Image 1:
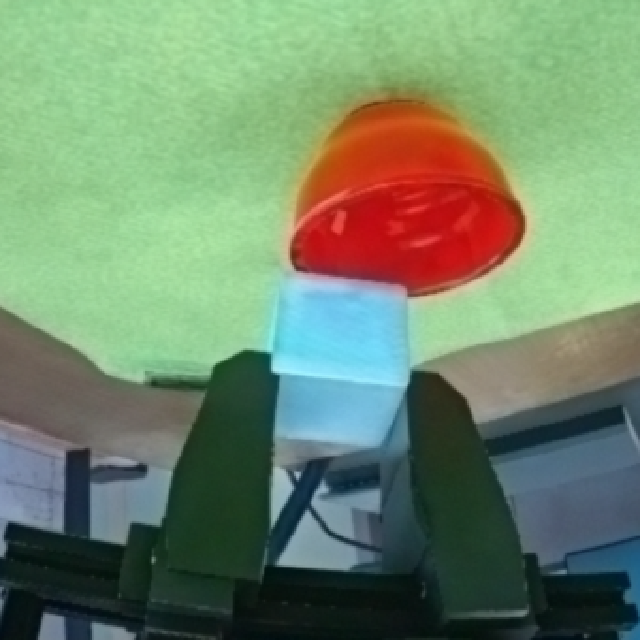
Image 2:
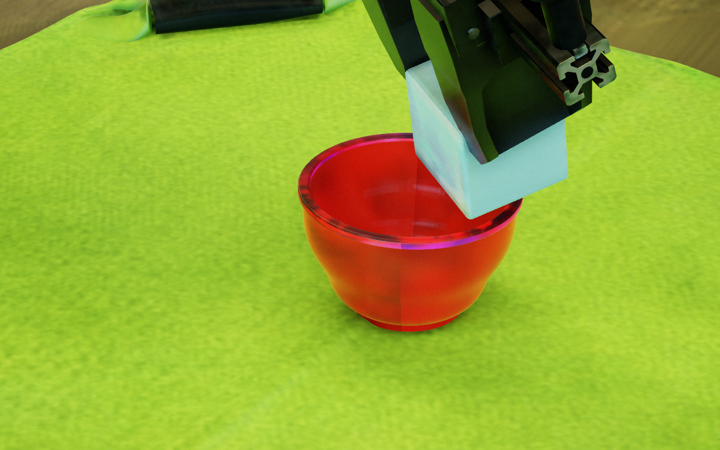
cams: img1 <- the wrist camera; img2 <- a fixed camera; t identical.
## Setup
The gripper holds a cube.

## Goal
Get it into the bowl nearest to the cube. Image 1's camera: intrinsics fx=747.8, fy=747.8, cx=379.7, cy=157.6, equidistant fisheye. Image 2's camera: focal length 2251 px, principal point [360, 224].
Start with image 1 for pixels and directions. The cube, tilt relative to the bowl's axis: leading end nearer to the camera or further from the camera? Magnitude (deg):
15° further
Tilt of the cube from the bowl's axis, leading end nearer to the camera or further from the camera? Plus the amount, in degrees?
15° further
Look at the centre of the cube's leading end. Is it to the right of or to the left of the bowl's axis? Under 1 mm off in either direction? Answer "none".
Left
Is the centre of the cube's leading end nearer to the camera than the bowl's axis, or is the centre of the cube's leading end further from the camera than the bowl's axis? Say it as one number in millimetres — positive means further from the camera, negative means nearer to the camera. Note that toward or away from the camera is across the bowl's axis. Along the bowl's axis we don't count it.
7.1
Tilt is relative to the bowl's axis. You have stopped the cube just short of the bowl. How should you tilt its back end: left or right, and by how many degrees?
Right, 5°
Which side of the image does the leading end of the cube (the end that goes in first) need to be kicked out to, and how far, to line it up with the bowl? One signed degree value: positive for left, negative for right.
5°
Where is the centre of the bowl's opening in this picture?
[409, 248]
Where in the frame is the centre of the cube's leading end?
[334, 312]
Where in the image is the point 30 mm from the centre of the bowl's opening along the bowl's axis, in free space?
[431, 392]
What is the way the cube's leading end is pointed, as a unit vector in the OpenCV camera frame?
[-0.01, -0.64, 0.77]
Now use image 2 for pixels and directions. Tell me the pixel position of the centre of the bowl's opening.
[410, 184]
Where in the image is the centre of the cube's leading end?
[491, 167]
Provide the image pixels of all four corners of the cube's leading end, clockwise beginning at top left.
[414, 154], [512, 113], [570, 180], [469, 223]
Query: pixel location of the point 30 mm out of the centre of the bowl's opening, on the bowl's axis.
[415, 55]
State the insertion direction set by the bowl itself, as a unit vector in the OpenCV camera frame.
[-0.02, 0.87, 0.50]
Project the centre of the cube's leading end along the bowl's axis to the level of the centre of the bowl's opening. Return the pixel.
[489, 203]
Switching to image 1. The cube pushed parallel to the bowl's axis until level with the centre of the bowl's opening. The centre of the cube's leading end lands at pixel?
[331, 274]
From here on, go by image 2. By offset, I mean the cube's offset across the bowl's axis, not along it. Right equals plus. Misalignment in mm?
16.5 mm
